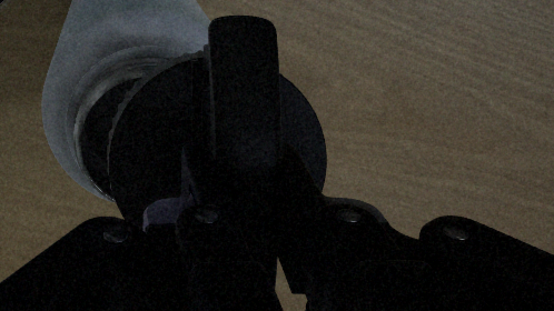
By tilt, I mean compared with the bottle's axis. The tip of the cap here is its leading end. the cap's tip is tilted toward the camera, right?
no

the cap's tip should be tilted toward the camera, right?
yes

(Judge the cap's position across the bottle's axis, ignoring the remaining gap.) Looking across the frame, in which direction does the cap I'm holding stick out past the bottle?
To the right.

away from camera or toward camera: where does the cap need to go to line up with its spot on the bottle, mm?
away from camera, 3.0 mm

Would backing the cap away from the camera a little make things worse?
No

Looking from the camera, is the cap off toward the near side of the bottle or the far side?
Near side

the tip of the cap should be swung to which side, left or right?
right

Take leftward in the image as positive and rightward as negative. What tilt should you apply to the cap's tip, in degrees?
-3°

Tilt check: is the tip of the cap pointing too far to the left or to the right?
left
